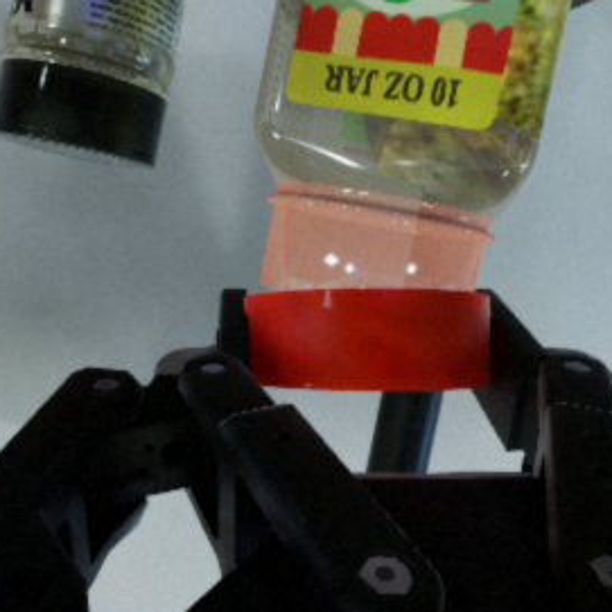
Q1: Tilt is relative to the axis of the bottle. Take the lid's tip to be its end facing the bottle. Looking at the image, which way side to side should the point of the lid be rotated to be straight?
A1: Right

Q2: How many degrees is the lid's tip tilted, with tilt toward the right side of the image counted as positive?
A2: -12°

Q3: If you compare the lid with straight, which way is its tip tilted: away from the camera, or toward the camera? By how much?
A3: Away from the camera, 7 degrees

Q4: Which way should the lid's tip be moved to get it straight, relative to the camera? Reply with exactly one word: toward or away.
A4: toward

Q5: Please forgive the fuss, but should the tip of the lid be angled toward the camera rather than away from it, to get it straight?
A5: Yes
